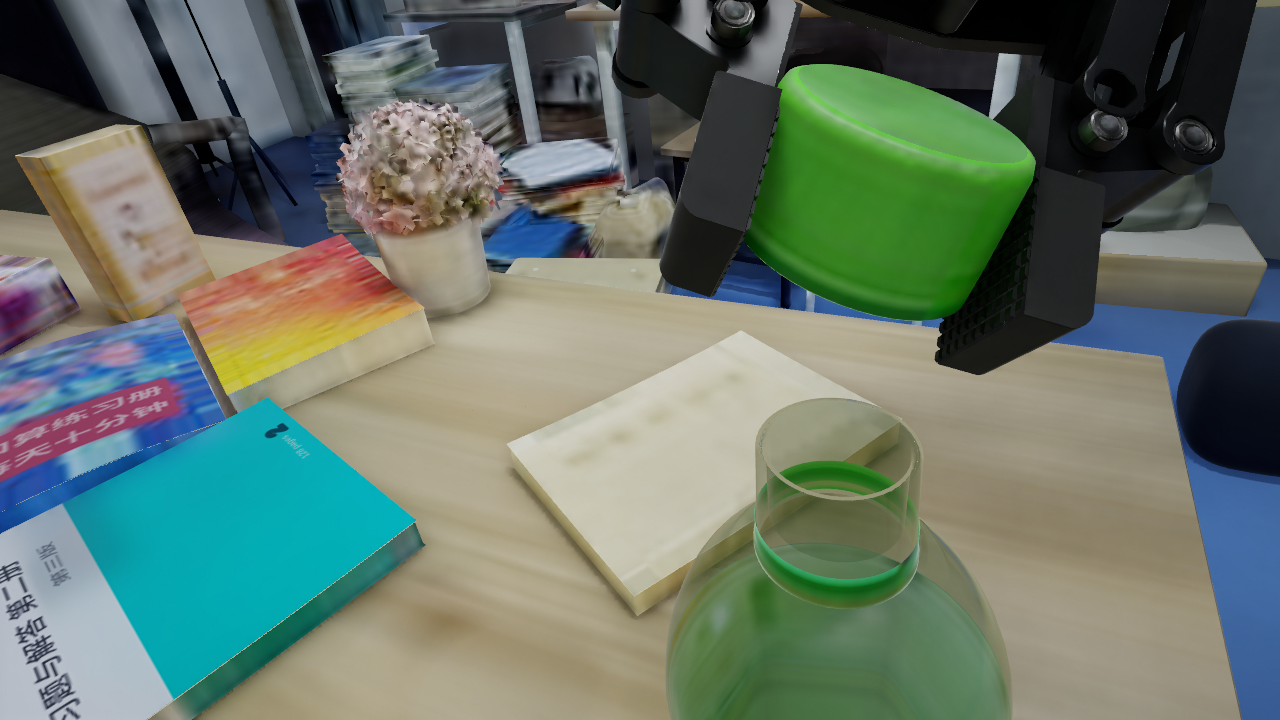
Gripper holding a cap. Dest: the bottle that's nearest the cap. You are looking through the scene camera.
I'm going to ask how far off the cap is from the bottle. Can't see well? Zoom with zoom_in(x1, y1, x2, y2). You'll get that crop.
zoom_in(610, 20, 1280, 690)
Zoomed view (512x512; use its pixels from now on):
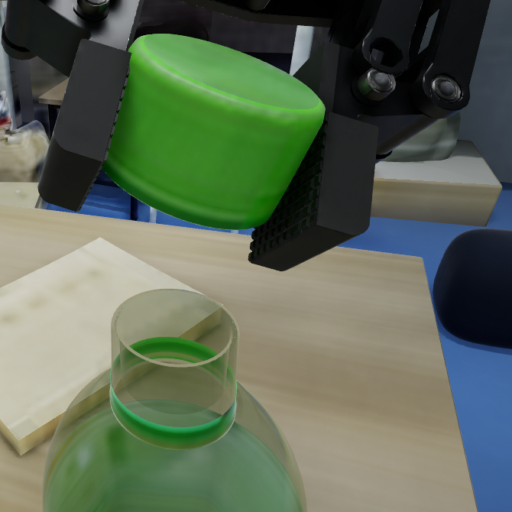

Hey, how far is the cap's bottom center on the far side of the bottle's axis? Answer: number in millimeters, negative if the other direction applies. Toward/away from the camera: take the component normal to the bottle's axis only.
-1.7

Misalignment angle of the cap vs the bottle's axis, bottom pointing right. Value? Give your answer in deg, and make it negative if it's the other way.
-20

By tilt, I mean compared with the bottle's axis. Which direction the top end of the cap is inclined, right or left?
It is inclined to the right.

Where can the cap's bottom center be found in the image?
(181, 175)

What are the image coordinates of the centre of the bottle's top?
(173, 325)

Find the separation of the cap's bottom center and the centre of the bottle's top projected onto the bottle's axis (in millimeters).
33.8 mm

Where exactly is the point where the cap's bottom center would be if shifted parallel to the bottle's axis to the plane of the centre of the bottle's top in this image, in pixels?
(171, 331)

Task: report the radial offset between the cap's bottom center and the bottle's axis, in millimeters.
1.7 mm
